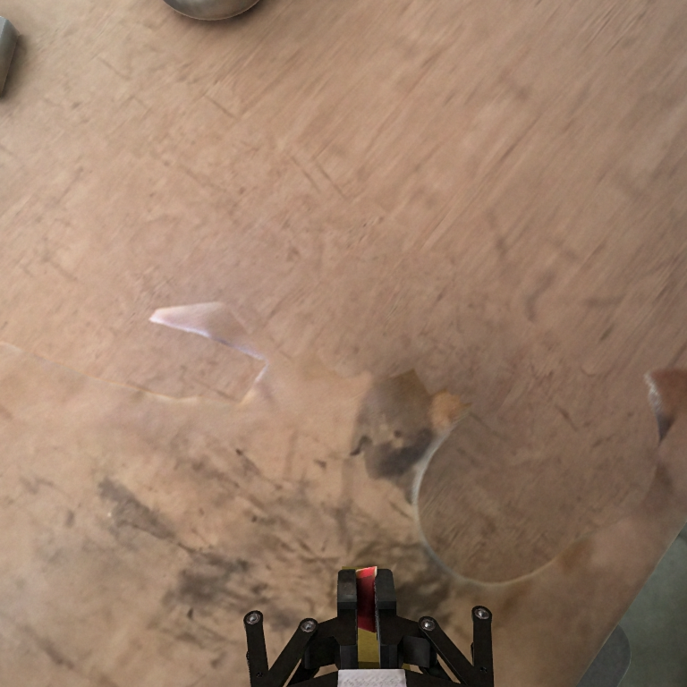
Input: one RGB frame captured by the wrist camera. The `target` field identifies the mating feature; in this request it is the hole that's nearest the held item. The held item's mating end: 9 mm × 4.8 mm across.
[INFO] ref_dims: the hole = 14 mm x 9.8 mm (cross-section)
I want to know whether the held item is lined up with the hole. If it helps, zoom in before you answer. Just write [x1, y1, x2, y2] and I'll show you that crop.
[280, 507, 460, 687]
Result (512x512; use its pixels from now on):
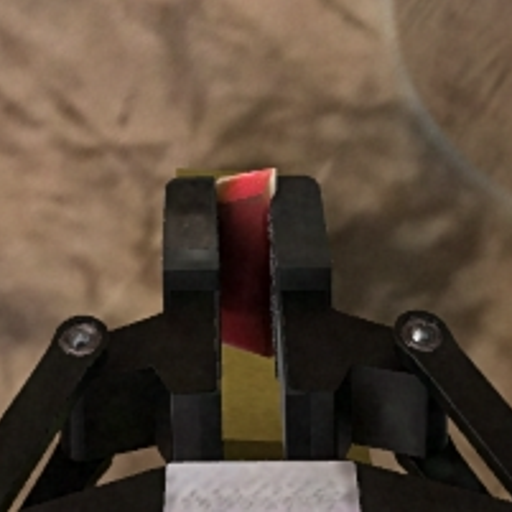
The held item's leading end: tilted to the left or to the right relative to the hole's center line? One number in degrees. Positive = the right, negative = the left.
4
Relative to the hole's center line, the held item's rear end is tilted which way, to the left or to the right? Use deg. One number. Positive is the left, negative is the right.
4
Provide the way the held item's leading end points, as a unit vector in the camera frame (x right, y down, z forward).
[0.03, 1.00, 0.01]
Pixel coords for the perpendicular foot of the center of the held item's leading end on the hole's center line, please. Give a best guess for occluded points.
(267, 347)
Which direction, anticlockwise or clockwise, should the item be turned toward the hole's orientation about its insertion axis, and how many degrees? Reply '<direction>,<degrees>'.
anticlockwise,26
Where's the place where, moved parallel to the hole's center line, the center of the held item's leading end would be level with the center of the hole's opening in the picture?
(243, 462)
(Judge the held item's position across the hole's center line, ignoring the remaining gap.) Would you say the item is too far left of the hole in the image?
Yes
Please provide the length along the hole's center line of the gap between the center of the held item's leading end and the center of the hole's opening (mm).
16 mm
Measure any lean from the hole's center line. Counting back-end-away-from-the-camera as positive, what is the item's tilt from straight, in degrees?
-8 degrees
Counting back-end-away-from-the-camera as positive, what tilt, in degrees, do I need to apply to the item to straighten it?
8 degrees
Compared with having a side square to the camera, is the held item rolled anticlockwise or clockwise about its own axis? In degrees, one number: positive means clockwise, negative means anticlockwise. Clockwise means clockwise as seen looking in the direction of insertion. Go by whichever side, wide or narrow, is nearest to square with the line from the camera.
23
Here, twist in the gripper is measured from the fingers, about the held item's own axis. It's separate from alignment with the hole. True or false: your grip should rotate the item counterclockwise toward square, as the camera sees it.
True
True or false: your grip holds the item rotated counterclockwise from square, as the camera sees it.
False
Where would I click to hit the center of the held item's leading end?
(248, 347)
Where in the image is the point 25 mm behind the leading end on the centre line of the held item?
(243, 181)
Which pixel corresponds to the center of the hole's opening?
(263, 462)
